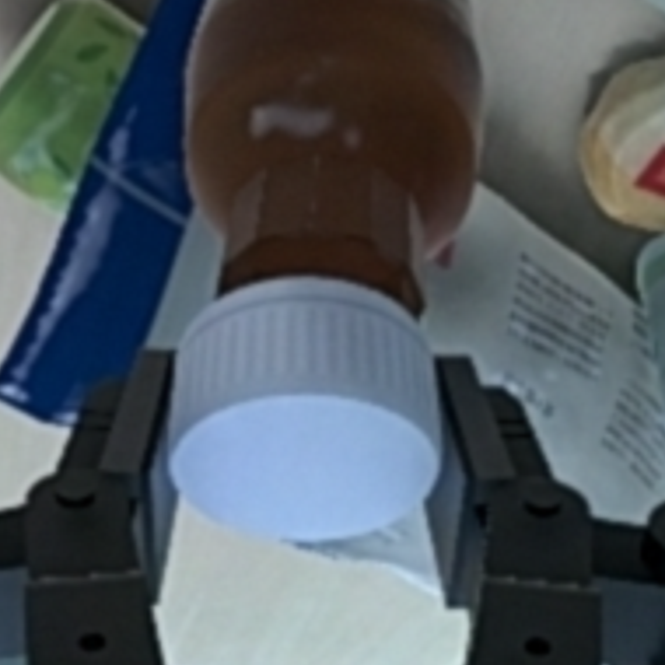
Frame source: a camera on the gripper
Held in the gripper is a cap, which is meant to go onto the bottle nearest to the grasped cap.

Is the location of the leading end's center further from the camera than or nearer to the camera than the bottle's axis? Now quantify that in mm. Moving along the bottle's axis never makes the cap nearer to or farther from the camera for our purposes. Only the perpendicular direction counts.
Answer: 3.3 mm further
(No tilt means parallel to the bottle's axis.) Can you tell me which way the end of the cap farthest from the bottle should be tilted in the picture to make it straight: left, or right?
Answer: Left
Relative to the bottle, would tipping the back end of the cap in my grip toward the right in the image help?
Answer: No
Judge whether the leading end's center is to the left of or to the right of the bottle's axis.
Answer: Left
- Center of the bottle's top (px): (318, 306)
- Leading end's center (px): (304, 362)
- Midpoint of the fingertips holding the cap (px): (303, 422)
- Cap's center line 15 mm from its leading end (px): (304, 442)
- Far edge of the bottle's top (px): (312, 372)
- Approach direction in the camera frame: [0.08, -0.62, 0.78]
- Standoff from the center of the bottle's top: 8.9 mm
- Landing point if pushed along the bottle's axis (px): (308, 319)
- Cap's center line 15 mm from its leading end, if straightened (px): (296, 442)
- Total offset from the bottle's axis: 3.6 mm
